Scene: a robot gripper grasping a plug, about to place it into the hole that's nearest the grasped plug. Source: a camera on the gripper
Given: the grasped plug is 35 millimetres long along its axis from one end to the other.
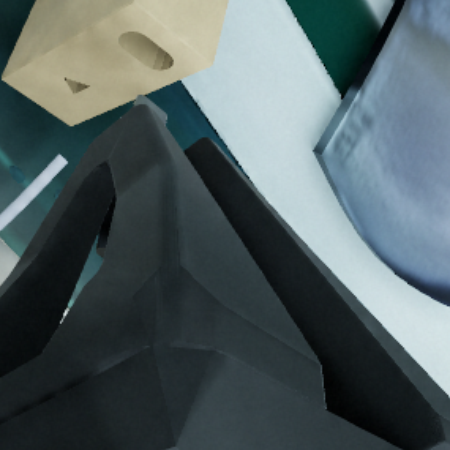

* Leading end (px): [151, 107]
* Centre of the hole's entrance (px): [146, 51]
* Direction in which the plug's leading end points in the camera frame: [0.24, -0.73, 0.64]
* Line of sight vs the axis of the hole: 53°
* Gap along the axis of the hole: 1.01 cm

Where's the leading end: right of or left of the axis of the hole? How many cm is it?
Right, 0.45 cm

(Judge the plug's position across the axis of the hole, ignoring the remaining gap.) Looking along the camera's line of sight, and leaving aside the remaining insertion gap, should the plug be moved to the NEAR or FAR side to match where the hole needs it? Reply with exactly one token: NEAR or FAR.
NEAR

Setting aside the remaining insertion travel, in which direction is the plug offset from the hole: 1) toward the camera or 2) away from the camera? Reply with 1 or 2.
2

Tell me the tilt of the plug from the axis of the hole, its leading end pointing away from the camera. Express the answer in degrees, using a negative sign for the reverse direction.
7

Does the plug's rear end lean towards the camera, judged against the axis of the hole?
Yes
